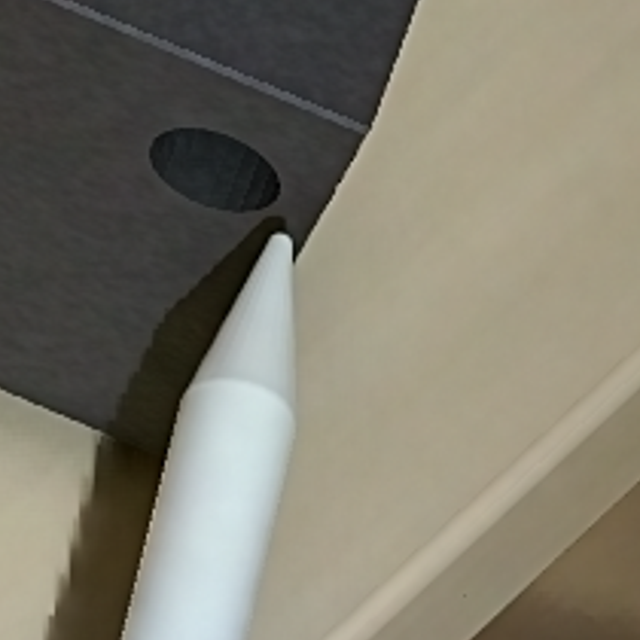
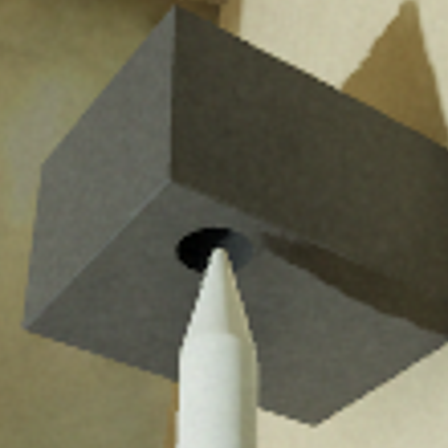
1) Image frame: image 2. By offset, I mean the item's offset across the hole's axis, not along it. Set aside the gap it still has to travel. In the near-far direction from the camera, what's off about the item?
It's too near the camera.
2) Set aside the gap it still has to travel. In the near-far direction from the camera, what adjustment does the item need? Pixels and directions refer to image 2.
Move it farther from the camera.
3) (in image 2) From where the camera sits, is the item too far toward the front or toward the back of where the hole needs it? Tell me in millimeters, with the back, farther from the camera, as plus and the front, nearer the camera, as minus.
-7.3 mm
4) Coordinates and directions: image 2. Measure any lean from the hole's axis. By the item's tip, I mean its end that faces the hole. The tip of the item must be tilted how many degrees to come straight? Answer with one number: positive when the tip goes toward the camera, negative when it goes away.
+7°
